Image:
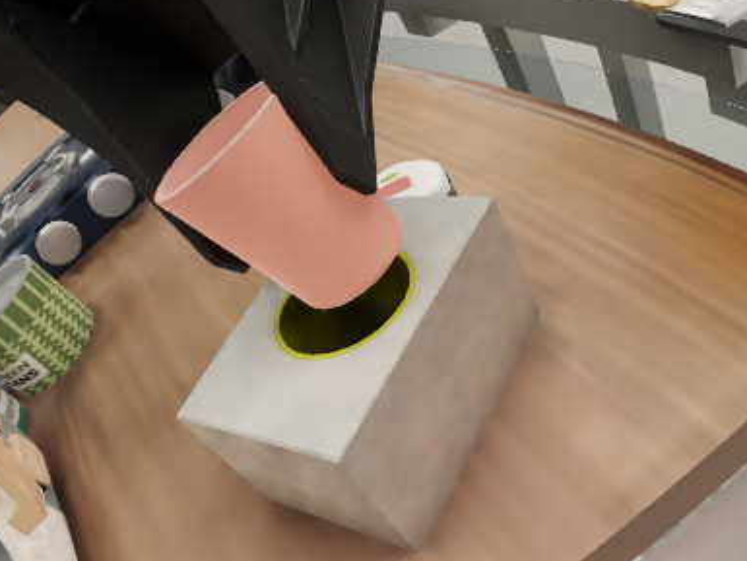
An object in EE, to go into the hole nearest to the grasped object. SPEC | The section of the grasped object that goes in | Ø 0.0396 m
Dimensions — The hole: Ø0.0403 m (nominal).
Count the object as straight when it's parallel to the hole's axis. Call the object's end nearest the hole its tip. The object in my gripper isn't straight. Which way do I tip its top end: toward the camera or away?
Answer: Toward the camera.
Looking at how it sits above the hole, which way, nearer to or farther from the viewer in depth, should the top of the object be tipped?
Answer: Toward the viewer
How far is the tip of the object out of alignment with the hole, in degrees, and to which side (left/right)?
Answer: 10 degrees, right
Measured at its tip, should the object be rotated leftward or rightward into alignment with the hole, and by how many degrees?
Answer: Leftward, 10°
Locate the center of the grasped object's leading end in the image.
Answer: (357, 265)
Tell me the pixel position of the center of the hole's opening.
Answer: (342, 298)
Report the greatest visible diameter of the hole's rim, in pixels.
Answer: 145 px
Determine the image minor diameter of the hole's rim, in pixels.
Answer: 85 px
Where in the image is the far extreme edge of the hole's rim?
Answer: (320, 265)
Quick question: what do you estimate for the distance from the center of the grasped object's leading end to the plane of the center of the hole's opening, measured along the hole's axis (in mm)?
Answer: 6.7 mm
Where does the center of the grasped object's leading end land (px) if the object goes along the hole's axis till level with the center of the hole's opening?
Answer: (368, 282)
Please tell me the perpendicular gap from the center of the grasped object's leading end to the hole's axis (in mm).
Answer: 8.5 mm
